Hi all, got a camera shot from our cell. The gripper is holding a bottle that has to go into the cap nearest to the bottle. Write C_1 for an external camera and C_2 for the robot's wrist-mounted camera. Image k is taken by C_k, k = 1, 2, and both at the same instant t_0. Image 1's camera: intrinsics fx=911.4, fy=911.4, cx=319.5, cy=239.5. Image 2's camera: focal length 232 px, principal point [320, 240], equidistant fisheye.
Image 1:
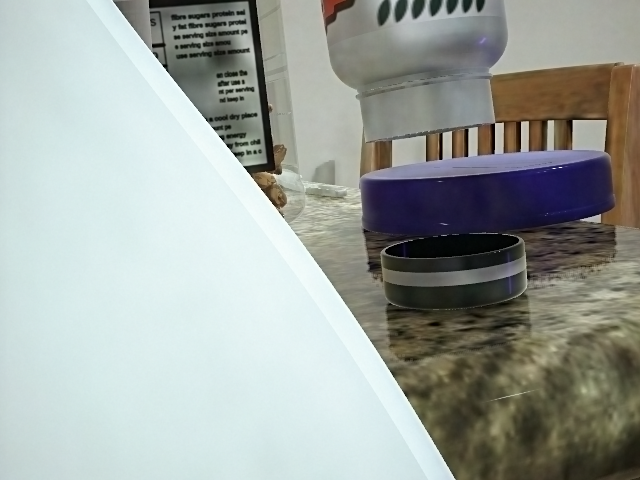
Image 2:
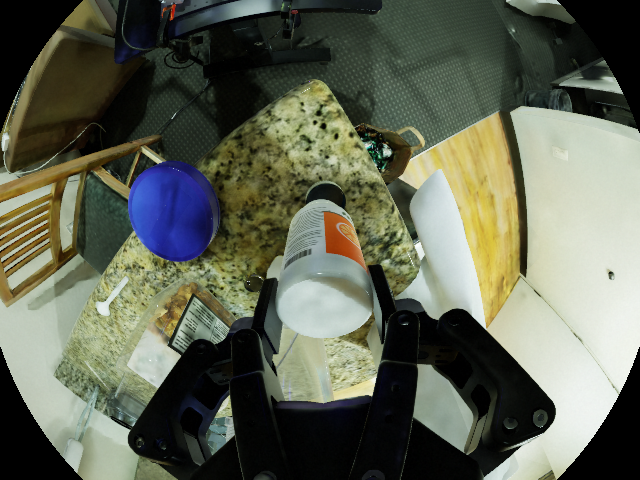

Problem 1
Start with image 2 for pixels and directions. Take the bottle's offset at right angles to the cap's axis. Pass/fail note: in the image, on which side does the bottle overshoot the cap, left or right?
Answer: Left
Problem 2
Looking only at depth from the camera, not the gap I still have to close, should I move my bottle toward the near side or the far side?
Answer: Toward the near side.
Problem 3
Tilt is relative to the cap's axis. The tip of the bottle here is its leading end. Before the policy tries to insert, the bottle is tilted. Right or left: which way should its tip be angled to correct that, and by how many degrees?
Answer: Left, 4 degrees
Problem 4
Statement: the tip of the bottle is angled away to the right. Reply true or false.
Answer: true
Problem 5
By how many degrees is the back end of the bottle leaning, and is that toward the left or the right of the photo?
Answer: 4°, toward the left.
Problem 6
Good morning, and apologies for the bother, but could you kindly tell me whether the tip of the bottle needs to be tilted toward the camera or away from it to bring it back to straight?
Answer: Away
